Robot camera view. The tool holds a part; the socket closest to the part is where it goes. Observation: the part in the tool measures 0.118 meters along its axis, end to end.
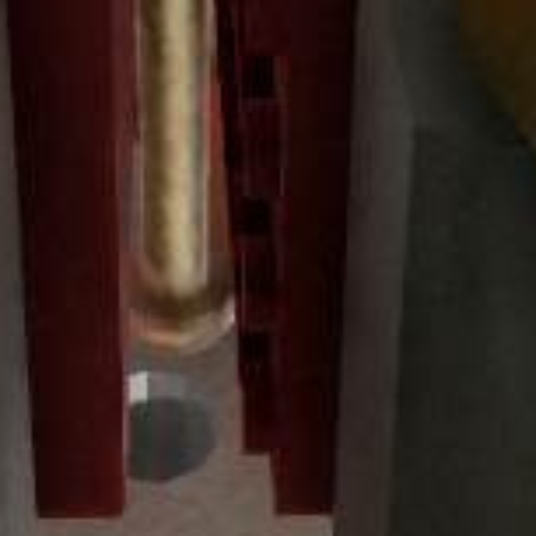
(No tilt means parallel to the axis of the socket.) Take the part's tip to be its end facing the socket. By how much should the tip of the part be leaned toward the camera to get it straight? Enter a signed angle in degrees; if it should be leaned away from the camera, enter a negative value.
-5°

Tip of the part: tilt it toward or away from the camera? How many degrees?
Away, 5°
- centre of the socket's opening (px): (152, 425)
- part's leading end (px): (175, 317)
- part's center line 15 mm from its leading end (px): (174, 159)
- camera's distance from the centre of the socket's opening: 14.5 cm
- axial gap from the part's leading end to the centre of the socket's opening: 12 mm
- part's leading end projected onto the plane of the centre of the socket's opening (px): (175, 418)
